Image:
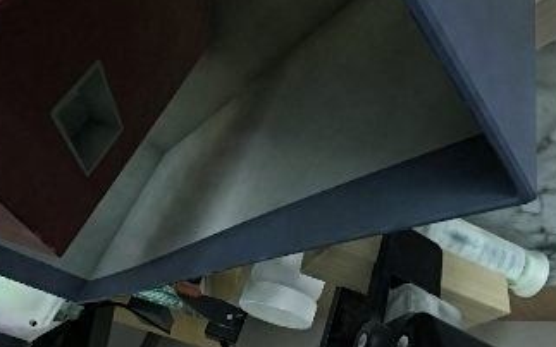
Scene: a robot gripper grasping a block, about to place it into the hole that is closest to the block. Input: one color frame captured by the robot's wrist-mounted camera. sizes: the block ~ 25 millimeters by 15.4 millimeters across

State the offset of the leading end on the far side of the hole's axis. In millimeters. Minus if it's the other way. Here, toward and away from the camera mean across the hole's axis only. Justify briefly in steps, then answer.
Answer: Leading end at (317,239), hole at (92,122)
Gap along the axis ≈ 75.1 mm
Pushed straight in, it lands at (81,153)
Its miss has a component of 2.1 px farther from the camera
Scale that way ≈ 1.86 px/mm
Offset = 2.1 / 1.86 = 1.1 mm
Answer: 1.1

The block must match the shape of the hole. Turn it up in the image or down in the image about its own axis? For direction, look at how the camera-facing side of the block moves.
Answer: down

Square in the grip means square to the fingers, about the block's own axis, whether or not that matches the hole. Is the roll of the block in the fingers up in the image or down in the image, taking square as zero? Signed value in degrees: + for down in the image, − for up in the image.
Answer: 3

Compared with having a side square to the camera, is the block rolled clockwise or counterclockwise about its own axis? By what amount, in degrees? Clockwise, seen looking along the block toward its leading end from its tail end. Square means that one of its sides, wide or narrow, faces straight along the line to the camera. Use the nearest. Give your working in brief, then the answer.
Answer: Across its leading end, its midline runs from (313,260) to (321,220)
Square to the camera, that would run from (309,261) to (326,217)
So it's rolled about 32° clockwise
Answer: clockwise, 32°

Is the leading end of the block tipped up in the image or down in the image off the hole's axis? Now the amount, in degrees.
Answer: up, 1°

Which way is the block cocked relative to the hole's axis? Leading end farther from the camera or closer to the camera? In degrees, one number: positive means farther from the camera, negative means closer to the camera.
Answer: -12

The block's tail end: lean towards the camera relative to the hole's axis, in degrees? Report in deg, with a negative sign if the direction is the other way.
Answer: -12

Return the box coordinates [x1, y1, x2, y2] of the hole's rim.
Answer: [55, 66, 120, 171]

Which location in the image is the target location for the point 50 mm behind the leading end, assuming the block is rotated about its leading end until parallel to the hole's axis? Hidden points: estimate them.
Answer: (452,288)
